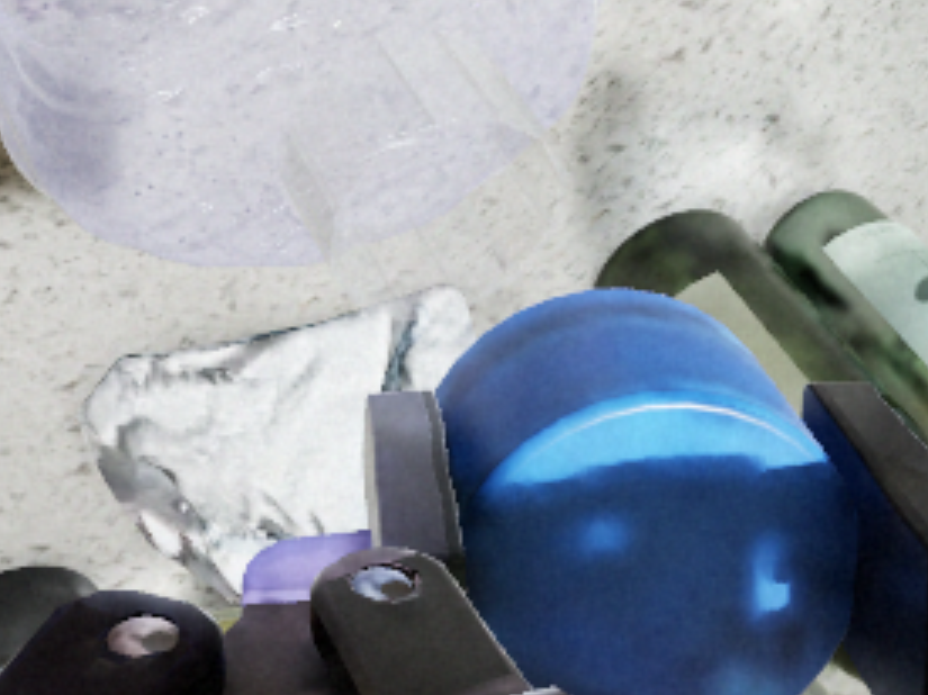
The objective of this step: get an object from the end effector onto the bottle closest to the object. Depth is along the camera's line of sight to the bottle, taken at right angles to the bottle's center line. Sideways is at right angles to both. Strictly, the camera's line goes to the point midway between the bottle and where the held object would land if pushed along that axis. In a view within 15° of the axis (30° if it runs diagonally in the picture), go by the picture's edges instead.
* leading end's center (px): (595, 454)
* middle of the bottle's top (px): (451, 222)
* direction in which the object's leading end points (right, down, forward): [-0.07, -0.33, 0.94]
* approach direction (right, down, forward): [-0.35, -0.59, 0.73]
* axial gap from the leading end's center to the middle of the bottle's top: 48.0 mm
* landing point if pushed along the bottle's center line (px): (430, 201)
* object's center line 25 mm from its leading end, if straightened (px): (710, 632)
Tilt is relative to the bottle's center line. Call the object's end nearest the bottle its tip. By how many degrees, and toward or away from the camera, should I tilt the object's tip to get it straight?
25 degrees, toward the camera.
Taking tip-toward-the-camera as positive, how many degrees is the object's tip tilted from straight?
-25 degrees
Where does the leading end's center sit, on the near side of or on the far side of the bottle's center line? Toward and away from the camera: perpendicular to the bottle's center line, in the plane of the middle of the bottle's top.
near side
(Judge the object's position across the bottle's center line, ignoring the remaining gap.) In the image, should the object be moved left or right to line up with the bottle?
Right
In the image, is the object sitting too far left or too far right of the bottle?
Left
